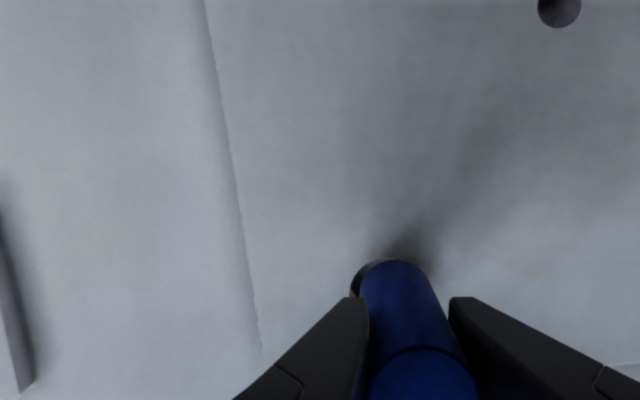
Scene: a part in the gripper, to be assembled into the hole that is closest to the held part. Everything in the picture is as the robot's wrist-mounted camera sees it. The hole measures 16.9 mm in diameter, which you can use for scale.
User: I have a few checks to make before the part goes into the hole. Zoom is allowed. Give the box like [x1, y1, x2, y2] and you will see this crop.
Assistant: [250, 160, 490, 400]
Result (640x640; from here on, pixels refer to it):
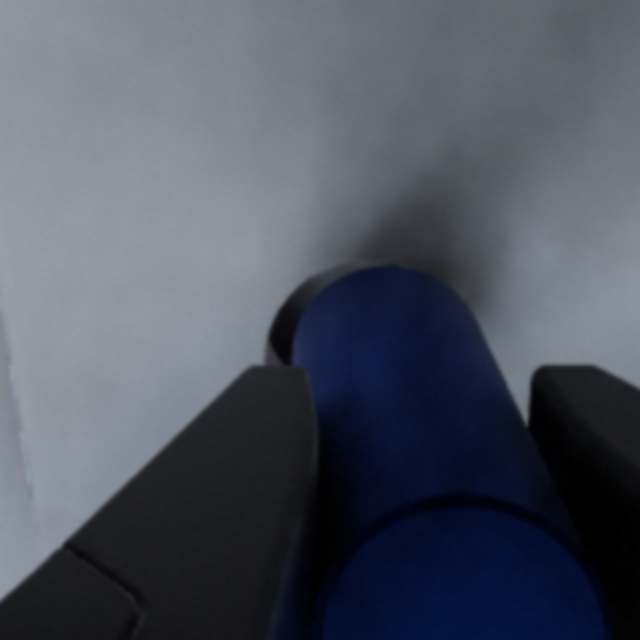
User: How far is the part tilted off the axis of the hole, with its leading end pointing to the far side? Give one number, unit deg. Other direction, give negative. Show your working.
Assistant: Leading end at (388, 355)
30 mm back along its center line: (426, 496)
If it were straight, that would be at (428, 505)
The difference has a component of 9.0 px to the near side
At about 14.61 px/mm, that's 9.0 / 14.61 = 0.6 mm
Its back end leans asin(0.6 / 30) = 1° that way, so its leading end points to the far side
Answer: +1
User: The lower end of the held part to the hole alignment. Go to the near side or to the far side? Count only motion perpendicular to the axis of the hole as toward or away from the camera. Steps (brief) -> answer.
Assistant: Leading end at (388, 355), hole at (364, 357)
Gap along the axis ≈ 5.7 mm
Pushed straight in, it lands at (382, 334)
Its miss has a component of 18.4 px to the near side
Scale that way ≈ 11.08 px/mm
Offset = 18.4 / 11.08 = 1.7 mm
Answer: far side
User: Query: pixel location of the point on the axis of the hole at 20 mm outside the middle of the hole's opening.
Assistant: (384, 444)
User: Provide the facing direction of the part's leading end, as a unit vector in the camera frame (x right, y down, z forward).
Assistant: [0.04, -0.15, 0.99]
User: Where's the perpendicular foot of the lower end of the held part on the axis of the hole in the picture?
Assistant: (369, 379)
